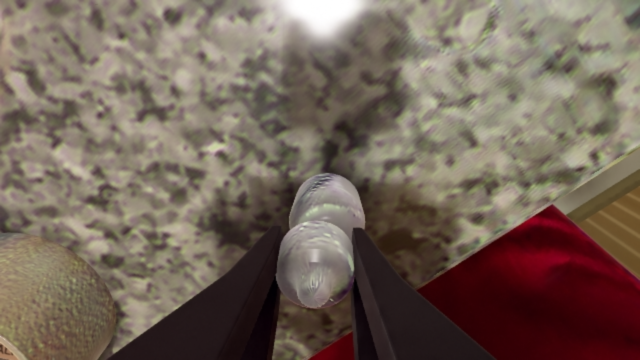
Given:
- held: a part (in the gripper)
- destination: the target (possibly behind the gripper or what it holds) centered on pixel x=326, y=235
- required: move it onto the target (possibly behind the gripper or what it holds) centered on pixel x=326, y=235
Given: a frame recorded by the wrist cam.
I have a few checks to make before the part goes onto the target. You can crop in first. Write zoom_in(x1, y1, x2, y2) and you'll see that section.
zoom_in(210, 150, 400, 340)
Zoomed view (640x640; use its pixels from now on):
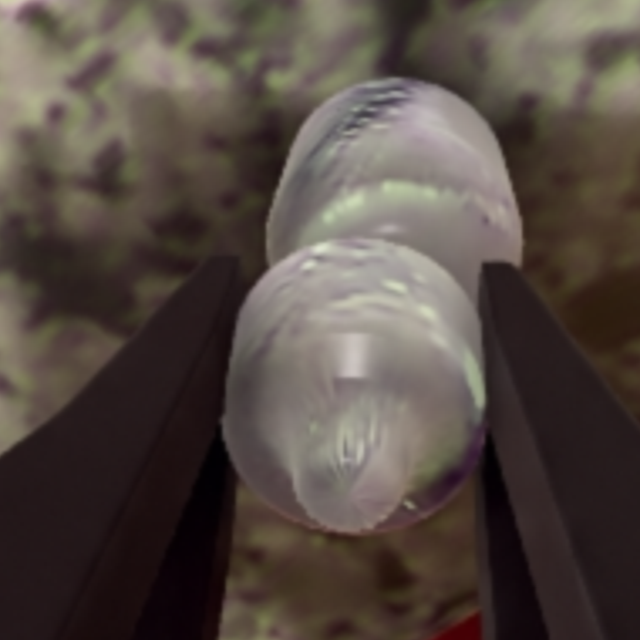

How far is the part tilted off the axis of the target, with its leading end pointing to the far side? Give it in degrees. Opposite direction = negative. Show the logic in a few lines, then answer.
Leading end at (359, 344)
20 mm back along its center line: (348, 487)
If it were straight, that would be at (349, 482)
The difference has a component of 4.7 px to the far side
At about 10.87 px/mm, that's 4.7 / 10.87 = 0.4 mm
Its tail end leans asin(0.4 / 20) = 1° that way, so its leading end points to the near side
Answer: -1

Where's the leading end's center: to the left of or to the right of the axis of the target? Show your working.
Leading end at (359, 344), target at (392, 286)
Gap along the axis ≈ 21.5 mm
Pushed straight on, it lands at (367, 239)
Its miss has a component of 28.1 px left
Scale that way ≈ 9.28 px/mm
Offset = 28.1 / 9.28 = 3.0 mm
Answer: Left

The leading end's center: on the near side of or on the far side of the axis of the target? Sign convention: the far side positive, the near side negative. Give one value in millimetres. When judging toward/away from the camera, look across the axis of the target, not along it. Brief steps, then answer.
Leading end at (359, 344), target at (392, 286)
Gap along the axis ≈ 21.5 mm
Pushed straight on, it lands at (367, 239)
Its miss has a component of 45.9 px to the near side
Scale that way ≈ 8.29 px/mm
Offset = 45.9 / 8.29 = 5.5 mm
Answer: -5.5
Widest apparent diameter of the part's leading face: 250 px
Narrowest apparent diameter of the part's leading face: 214 px
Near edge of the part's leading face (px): (364, 233)
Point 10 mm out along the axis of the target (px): (391, 334)
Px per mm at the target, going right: 9.2
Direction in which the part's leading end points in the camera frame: [0.03, -0.37, 0.93]
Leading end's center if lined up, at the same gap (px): (389, 398)
